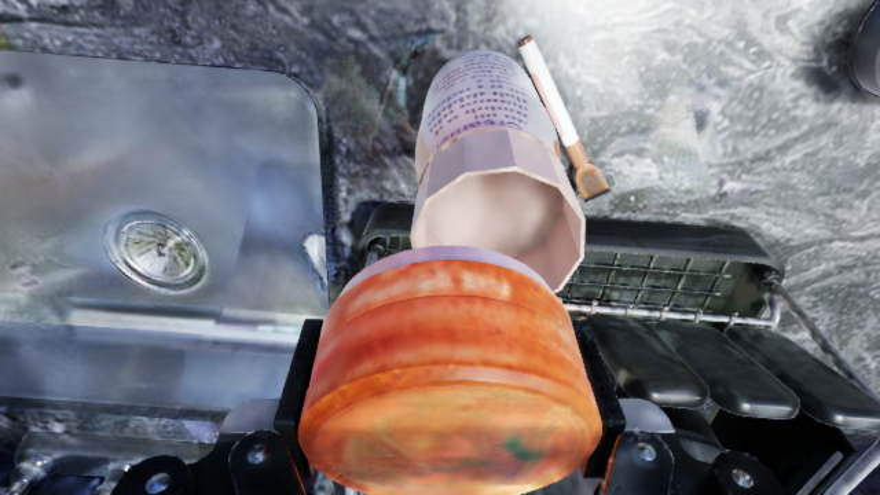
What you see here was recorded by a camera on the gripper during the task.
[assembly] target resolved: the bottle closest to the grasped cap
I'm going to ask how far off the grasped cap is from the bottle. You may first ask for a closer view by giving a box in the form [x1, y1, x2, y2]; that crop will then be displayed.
[200, 85, 610, 495]
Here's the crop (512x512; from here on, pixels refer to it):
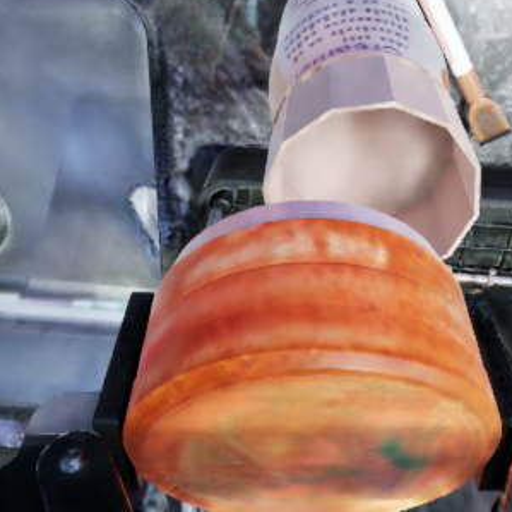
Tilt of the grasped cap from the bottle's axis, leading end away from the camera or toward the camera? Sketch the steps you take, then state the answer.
If it were straight, the grasped cap would be seen about 44° from end-on
It's seen about 54° from end-on
Its tail end leans 54 - 44 = 10° away from the camera, so its leading end points toward the camera
So: Toward
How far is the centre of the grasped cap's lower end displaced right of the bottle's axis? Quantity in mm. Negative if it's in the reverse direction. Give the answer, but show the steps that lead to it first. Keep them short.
Leading end at (306, 299), bottle at (371, 202)
Gap along the axis ≈ 41.6 mm
Pushed straight on, it lands at (310, 201)
Its miss has a component of 60.7 px left
Scale that way ≈ 3.37 px/mm
Offset = 60.7 / 3.37 = 18.0 mm
So: -18.0
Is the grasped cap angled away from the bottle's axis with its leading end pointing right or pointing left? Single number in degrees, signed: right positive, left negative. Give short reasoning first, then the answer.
Leading end at (306, 299)
30 mm back along its center line: (310, 420)
If it were straight, that would be at (303, 405)
The difference has a component of 5.6 px right
At about 4.99 px/mm, that's 5.6 / 4.99 = 1.1 mm
Its tail end leans asin(1.1 / 30) = 2° that way, so its leading end points left
So: -2
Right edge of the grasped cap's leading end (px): (447, 291)
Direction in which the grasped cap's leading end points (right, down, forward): [-0.02, -0.70, 0.72]
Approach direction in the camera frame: [0.04, -0.56, 0.83]
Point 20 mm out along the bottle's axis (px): (376, 243)
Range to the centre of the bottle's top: 17.5 cm
